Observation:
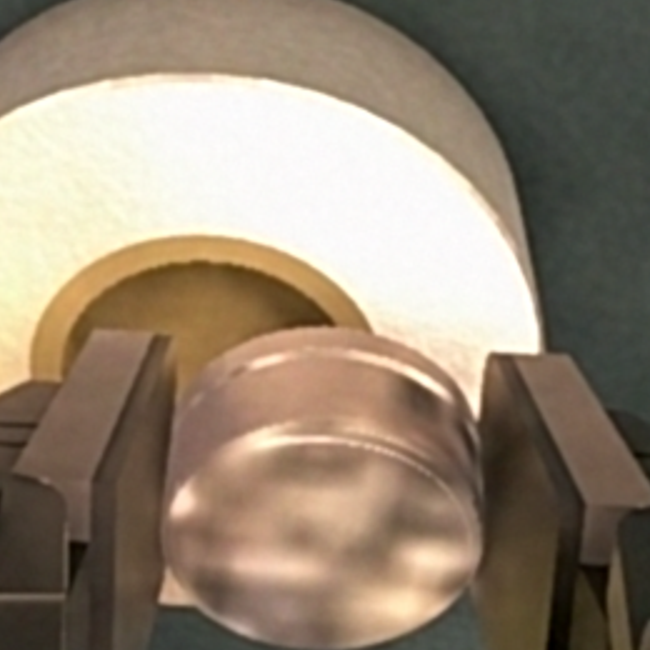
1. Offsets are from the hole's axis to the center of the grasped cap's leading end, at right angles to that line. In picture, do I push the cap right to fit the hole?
No
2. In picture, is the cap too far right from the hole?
Yes
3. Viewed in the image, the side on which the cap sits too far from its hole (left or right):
Right
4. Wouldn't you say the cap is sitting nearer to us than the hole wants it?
Yes
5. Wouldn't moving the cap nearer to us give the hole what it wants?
No
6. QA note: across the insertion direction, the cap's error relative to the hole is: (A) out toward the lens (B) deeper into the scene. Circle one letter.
A
